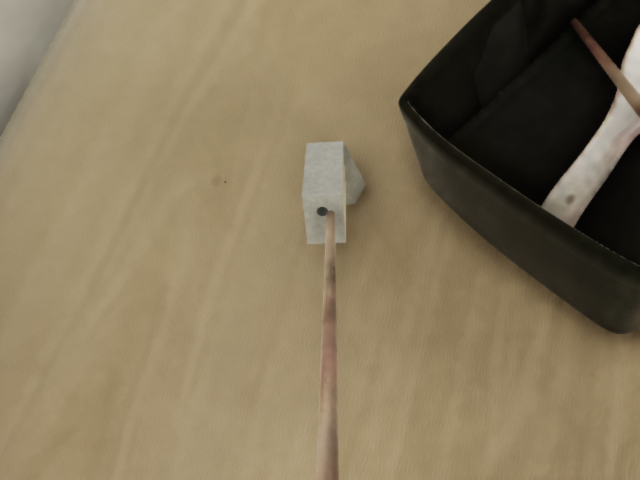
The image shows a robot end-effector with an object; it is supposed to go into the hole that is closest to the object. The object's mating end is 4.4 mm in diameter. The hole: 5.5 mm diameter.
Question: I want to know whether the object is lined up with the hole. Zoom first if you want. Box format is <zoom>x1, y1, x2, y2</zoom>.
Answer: <zoom>270, 170, 370, 270</zoom>
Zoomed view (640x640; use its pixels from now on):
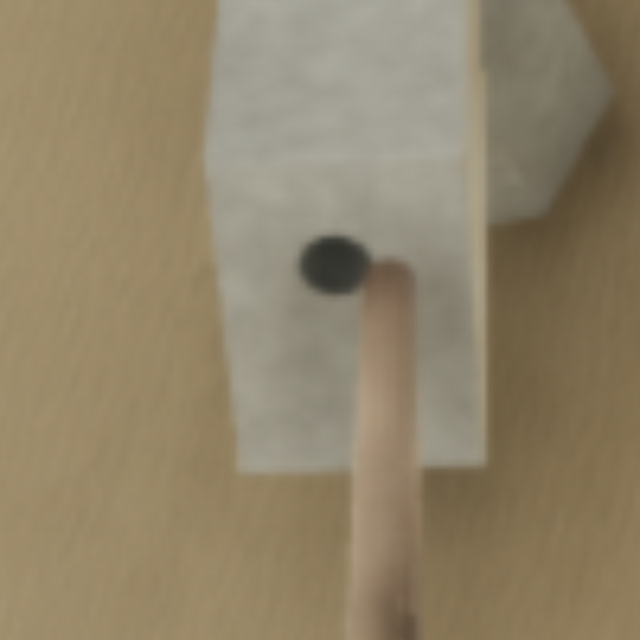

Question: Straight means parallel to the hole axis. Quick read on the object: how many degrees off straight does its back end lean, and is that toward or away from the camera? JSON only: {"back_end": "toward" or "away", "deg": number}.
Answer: {"back_end": "toward", "deg": 7}

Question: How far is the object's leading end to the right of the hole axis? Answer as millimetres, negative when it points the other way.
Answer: +3.9

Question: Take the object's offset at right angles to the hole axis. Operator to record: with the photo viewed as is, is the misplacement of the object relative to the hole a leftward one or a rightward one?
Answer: Rightward

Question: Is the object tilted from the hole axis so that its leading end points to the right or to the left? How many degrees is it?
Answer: 0°

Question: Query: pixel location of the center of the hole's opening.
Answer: (335, 265)

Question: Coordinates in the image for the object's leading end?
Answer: (389, 277)

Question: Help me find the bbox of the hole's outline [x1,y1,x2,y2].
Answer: [298, 235, 373, 295]

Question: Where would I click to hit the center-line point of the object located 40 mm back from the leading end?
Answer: (385, 596)

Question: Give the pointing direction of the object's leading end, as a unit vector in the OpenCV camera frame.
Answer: [0.02, -0.54, 0.84]

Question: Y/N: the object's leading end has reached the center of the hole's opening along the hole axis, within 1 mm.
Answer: yes

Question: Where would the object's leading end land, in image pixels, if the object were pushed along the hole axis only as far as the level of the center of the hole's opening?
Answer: (389, 272)
